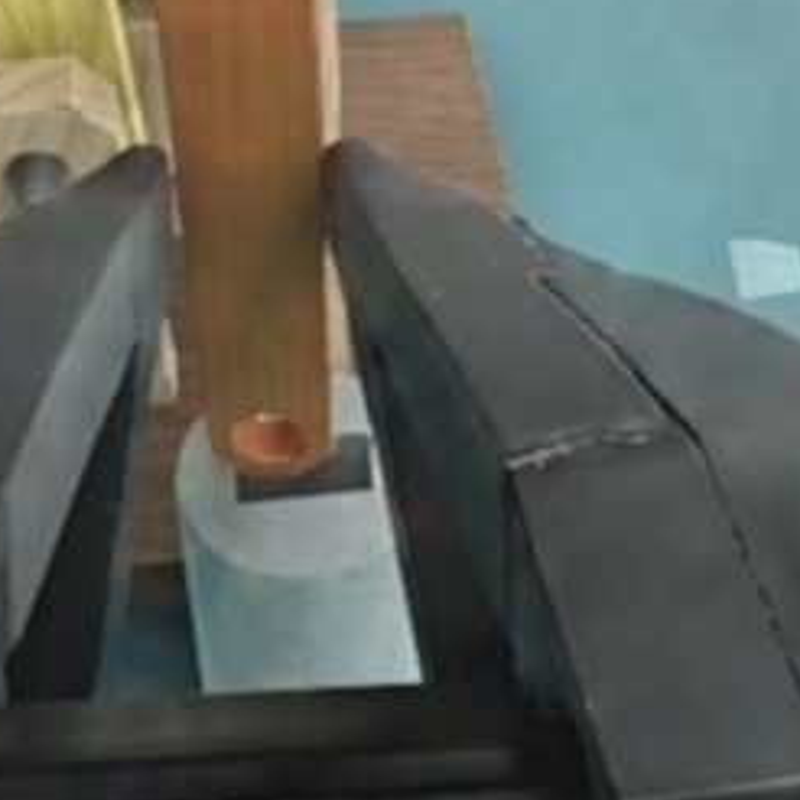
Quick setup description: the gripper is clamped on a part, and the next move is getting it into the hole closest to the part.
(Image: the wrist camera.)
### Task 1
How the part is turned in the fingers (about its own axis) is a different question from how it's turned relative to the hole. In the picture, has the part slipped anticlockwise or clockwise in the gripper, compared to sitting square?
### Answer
clockwise
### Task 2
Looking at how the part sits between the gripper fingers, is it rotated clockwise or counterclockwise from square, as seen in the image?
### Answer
Clockwise
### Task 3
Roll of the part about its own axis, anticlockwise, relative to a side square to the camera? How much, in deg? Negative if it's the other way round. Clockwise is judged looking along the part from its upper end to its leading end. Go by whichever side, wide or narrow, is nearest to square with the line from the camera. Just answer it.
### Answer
-8
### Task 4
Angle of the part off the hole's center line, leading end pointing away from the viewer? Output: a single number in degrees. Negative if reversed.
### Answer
1
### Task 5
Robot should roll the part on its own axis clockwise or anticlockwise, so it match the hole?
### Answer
anticlockwise
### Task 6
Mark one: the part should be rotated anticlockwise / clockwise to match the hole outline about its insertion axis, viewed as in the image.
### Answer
anticlockwise
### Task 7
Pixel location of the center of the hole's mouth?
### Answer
(301, 467)
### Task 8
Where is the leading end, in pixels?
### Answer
(274, 455)
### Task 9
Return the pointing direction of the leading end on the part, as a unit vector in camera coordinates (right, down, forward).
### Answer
[-0.01, 0.74, 0.67]
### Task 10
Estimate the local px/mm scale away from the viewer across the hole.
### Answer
7.0
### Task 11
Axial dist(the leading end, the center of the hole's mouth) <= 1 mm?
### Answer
no
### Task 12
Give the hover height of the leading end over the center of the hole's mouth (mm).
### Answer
3.2 mm
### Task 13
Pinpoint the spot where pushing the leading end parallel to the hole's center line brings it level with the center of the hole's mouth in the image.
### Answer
(275, 471)
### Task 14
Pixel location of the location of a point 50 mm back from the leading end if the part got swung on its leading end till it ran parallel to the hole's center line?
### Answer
(248, 137)
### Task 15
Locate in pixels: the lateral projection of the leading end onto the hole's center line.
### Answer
(300, 450)
